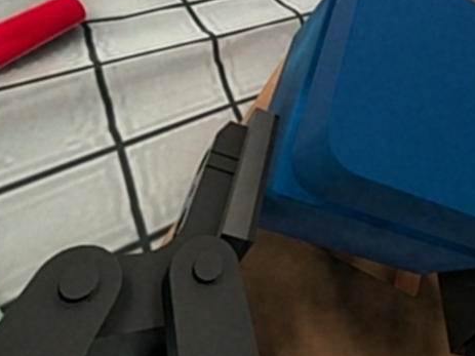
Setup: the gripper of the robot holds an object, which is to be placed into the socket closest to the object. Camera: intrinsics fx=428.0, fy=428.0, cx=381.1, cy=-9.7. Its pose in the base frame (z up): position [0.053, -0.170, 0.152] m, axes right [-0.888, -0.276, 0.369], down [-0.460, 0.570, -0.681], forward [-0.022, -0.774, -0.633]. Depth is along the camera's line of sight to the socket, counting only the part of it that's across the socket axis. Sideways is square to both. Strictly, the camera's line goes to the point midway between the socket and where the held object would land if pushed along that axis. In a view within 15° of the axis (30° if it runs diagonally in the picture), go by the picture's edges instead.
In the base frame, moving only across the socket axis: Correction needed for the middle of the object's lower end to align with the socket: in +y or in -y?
-y
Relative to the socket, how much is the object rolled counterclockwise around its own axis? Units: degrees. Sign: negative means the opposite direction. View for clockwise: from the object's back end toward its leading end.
12
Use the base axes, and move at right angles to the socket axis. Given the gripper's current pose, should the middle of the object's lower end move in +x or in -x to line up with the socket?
-x
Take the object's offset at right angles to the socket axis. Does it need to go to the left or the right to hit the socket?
right
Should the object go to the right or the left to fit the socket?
It should go to the right.
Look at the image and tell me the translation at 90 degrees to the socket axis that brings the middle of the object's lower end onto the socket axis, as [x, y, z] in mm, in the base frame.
[-6.3, -4.3, 0.0]
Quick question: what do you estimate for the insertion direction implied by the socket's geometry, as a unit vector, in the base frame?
[0.00, 0.00, -1.00]
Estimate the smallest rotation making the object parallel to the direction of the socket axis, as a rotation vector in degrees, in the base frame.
[6, 10, 0]
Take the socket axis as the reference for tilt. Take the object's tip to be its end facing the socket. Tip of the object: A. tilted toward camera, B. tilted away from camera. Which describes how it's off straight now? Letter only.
B
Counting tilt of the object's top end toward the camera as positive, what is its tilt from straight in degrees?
3°
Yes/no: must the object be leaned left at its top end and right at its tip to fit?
yes
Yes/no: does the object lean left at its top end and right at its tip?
no
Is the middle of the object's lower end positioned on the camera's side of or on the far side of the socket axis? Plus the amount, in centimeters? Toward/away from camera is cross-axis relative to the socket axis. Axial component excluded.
0.58 cm to the camera's side
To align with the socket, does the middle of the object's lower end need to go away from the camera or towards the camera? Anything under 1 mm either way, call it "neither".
Away
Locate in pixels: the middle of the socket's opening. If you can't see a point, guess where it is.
[358, 161]
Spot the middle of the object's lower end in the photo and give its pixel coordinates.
[353, 144]
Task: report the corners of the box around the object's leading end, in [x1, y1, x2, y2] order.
[227, 32, 435, 276]
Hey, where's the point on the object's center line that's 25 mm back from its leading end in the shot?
[390, 121]
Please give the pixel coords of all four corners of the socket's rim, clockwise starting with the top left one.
[315, 60], [448, 129], [416, 297], [232, 205]
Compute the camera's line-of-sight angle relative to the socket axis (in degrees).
31
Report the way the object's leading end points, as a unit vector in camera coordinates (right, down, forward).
[-0.49, 0.52, 0.70]
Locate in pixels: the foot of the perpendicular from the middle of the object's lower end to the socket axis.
[373, 141]
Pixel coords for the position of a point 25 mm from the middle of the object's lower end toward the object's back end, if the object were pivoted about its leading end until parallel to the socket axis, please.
[379, 106]
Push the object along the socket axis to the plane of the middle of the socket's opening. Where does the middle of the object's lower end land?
[339, 163]
